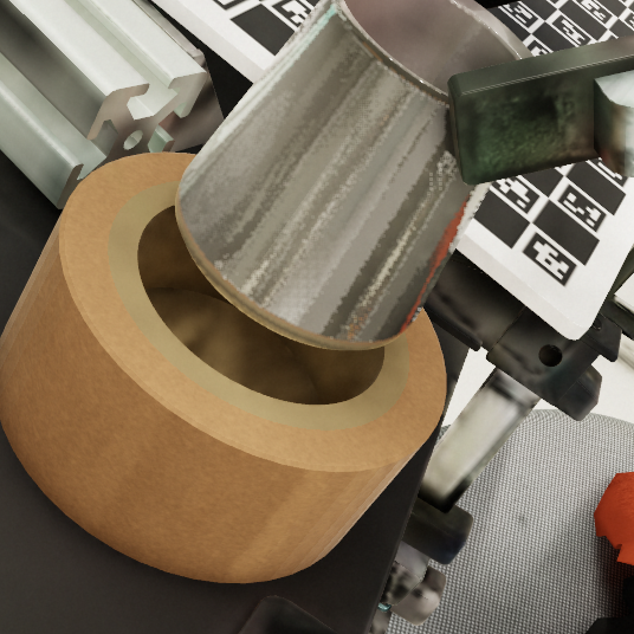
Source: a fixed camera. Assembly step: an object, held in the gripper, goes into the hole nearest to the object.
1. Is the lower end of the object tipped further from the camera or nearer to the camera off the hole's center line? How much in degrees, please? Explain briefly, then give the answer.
Lower end at (289, 262)
50 mm back along its center line: (397, 97)
If it were straight, that would be at (397, 100)
The difference has a component of 2.4 px further from the camera
At about 2.02 px/mm, that's 2.4 / 2.02 = 1.2 mm
Its rear end leans asin(1.2 / 50) = 1° that way, so its lower end points nearer to the camera
Answer: Nearer, 1 degree
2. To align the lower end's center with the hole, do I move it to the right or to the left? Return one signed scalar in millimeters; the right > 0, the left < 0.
-0.2
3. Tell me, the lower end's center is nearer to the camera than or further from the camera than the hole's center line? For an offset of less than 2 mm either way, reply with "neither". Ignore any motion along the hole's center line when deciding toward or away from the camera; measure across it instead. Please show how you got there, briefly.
Lower end at (289, 262), hole at (266, 296)
Gap along the axis ≈ 6.9 mm
Pushed straight in, it lands at (276, 282)
Its miss has a component of 17.3 px further from the camera
Scale that way ≈ 2.45 px/mm
Offset = 17.3 / 2.45 = 7.1 mm
Answer: Further
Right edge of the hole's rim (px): (380, 372)
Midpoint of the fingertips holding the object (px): (409, 54)
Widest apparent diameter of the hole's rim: 276 px
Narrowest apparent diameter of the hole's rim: 163 px
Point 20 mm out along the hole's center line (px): (306, 236)
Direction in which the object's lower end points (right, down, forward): [-0.49, 0.67, 0.56]
